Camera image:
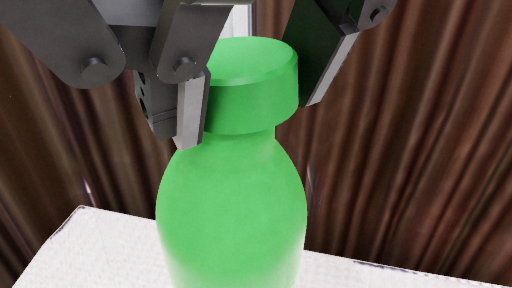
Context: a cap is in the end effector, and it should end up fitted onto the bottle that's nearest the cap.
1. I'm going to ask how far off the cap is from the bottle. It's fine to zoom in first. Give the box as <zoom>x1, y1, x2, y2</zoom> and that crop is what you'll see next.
<zoom>140, 0, 340, 200</zoom>
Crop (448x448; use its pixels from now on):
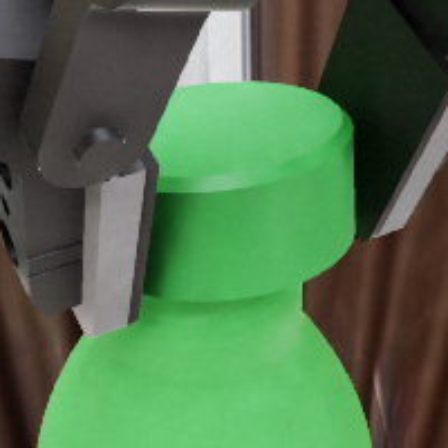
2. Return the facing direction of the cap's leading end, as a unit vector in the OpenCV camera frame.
[0.07, 0.84, 0.54]
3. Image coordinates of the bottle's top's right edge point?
(301,250)
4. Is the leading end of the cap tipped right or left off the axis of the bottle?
Right
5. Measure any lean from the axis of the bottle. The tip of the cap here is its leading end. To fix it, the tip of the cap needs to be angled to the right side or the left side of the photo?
It needs to be angled to the left side.
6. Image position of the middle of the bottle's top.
(195,254)
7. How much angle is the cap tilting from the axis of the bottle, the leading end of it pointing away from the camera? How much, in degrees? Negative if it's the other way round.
-8.5
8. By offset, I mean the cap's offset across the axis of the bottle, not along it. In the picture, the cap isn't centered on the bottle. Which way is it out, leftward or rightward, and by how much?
Rightward, 5 mm
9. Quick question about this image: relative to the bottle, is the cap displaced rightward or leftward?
It's displaced rightward.
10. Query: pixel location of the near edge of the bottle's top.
(196,323)
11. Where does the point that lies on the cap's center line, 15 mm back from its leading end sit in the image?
(214,140)
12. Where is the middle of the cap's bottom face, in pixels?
(223,232)
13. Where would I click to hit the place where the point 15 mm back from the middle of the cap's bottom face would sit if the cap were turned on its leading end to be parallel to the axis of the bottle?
(222,146)
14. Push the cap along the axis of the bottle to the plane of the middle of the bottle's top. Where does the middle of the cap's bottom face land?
(224,256)
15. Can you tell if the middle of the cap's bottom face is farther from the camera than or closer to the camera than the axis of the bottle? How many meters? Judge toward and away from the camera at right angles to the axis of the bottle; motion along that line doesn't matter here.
Closer, 0.001 m
